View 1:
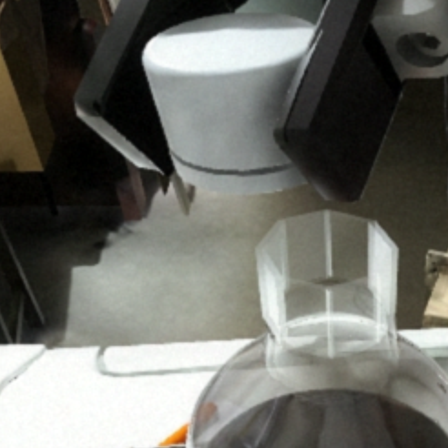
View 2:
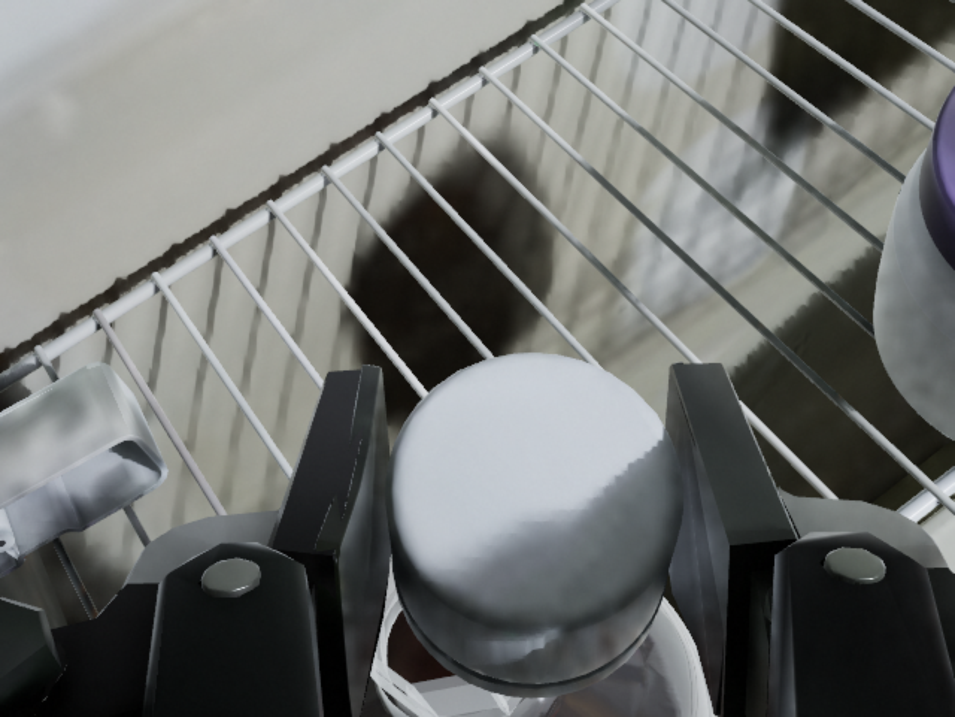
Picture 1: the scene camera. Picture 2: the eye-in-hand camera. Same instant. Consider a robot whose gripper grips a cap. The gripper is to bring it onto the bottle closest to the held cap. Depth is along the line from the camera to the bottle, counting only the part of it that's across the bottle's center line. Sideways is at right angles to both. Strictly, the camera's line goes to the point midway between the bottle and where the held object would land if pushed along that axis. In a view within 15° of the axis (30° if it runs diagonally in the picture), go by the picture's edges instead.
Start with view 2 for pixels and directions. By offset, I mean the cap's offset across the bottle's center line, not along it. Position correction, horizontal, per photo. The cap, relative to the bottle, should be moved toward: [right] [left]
Left

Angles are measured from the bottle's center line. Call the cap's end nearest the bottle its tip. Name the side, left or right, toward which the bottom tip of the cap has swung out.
left

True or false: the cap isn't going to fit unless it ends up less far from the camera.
False

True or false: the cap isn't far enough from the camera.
True

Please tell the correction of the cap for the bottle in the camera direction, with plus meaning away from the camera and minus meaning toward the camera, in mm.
+7.5 mm
